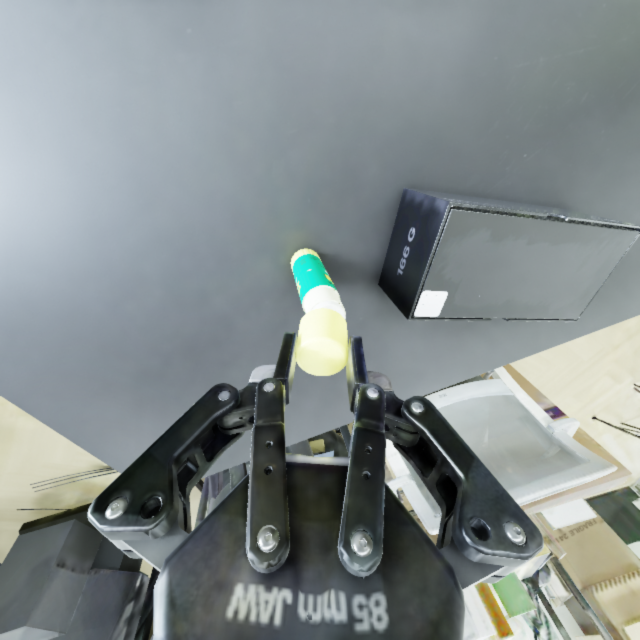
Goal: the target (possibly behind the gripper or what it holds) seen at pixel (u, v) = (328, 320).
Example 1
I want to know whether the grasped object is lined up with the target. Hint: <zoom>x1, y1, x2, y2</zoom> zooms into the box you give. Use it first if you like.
<zoom>270, 240, 380, 350</zoom>
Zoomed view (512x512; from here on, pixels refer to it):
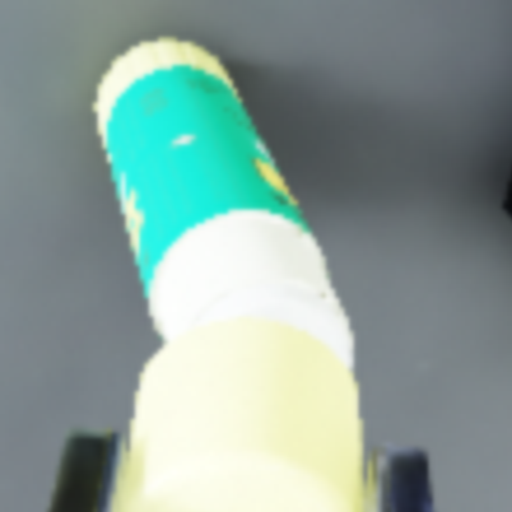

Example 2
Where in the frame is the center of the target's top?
(272, 374)

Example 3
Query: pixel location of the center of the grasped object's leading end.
(248, 406)

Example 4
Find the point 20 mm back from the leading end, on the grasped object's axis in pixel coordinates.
(242, 503)

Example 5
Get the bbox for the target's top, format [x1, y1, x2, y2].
[189, 301, 354, 442]

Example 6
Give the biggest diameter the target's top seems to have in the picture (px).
169 px

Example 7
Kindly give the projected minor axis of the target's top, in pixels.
137 px

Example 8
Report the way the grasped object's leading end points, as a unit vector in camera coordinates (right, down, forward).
[0.04, -0.60, 0.80]

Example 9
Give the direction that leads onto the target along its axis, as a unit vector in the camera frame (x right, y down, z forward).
[-0.19, -0.53, 0.83]

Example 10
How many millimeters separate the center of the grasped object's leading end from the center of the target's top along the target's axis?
10.5 mm

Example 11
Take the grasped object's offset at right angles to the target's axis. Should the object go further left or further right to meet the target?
right

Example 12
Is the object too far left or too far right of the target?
left

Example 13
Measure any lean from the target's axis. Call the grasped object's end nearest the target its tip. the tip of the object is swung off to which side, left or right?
right

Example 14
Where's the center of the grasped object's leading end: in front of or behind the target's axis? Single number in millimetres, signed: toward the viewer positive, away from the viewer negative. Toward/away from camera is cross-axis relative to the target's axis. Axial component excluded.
3.6
